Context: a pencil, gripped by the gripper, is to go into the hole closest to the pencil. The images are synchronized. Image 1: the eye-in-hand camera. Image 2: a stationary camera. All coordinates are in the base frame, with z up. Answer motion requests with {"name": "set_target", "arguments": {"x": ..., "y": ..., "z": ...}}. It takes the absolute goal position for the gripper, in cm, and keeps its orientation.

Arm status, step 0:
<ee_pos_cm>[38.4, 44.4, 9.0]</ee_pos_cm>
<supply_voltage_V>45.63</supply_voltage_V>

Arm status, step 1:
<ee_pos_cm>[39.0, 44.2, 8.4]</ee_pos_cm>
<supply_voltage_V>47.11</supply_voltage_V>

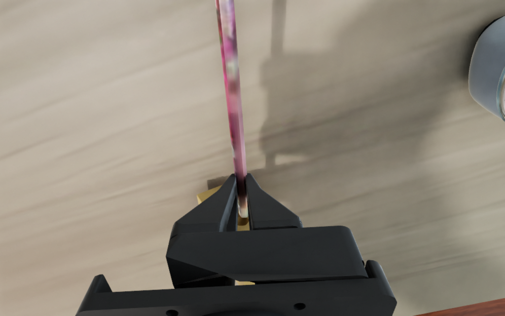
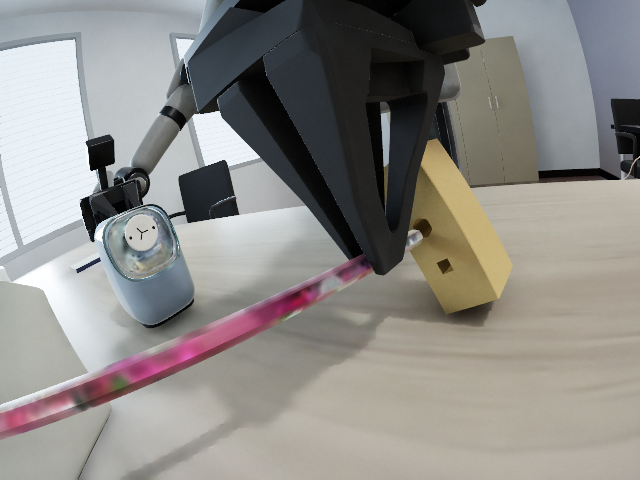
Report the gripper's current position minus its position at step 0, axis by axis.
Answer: [0.6, -0.2, -0.6]
